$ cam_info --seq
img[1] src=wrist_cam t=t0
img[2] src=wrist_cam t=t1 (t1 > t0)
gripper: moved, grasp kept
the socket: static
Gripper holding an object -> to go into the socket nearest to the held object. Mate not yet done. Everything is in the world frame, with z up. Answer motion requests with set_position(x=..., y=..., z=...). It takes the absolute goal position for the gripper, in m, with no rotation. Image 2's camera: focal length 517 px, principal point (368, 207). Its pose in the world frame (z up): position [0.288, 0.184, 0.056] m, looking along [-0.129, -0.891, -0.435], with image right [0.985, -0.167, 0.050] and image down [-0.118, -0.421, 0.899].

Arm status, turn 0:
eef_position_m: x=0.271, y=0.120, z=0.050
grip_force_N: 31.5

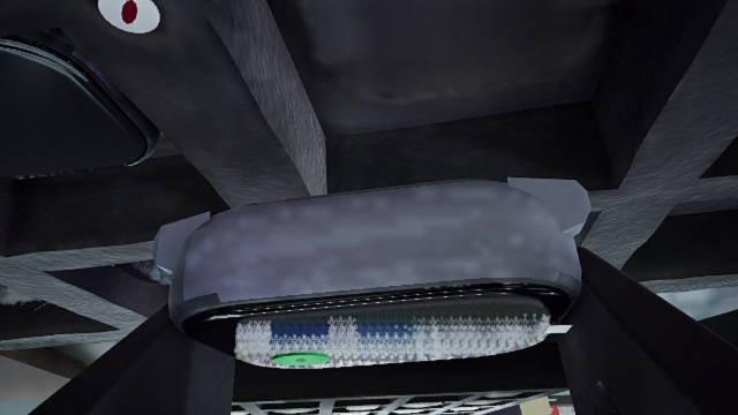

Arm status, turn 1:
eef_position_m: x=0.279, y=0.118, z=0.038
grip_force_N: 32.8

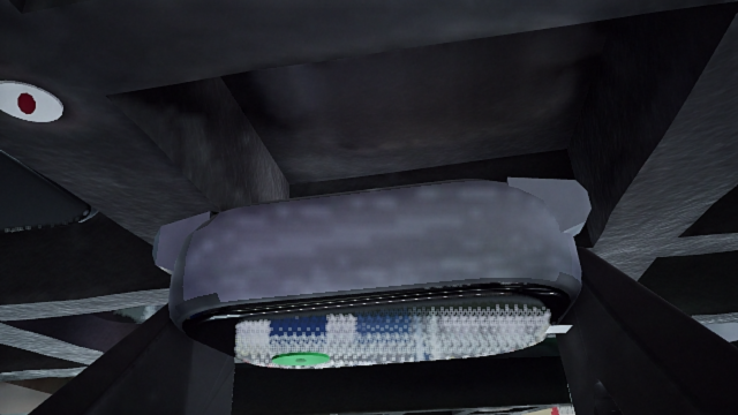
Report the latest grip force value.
32.8 N

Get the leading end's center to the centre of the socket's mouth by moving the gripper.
set_position(x=0.286, y=0.116, z=0.032)

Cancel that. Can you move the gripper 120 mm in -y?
set_position(x=0.279, y=-0.002, z=0.038)

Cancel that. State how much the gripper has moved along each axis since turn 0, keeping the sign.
x=0.008, y=-0.002, z=-0.012
